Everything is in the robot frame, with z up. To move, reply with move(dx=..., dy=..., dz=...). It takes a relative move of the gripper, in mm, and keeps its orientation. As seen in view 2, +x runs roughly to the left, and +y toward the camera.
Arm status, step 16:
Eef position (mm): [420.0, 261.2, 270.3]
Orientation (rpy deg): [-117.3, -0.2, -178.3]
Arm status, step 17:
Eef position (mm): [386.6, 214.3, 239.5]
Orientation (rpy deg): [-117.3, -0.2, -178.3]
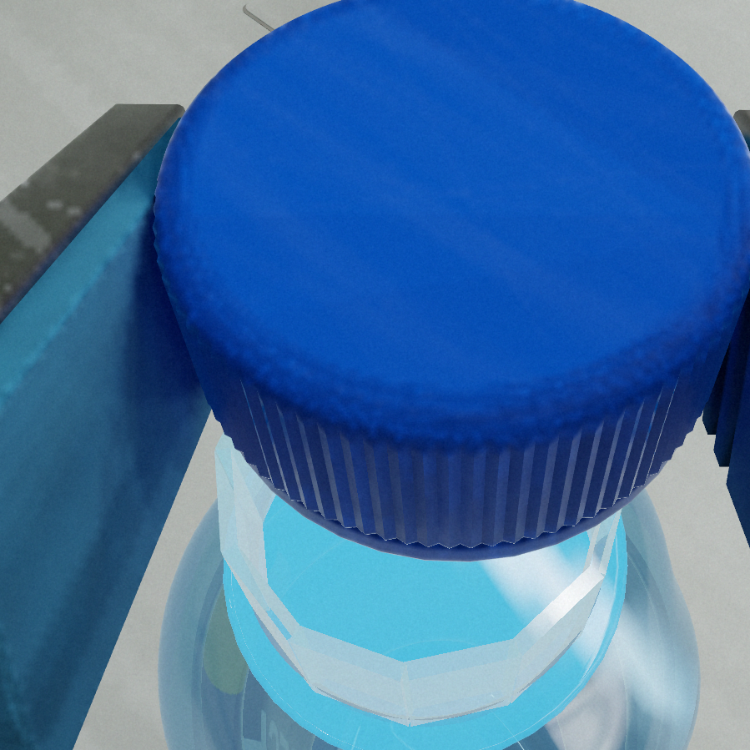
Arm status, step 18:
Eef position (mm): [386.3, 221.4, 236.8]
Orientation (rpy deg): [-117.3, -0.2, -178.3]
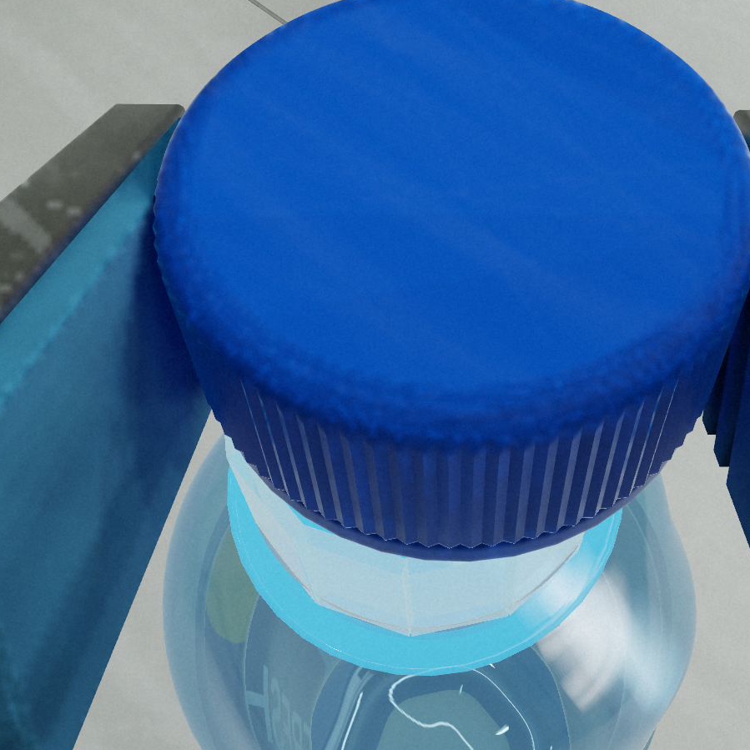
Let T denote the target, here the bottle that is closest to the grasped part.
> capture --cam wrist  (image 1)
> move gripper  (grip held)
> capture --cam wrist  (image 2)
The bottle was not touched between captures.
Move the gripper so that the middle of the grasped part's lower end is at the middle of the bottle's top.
move(dx=3.1, dy=1.0, dz=-6.0)
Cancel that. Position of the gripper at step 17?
[386.6, 214.3, 239.5]
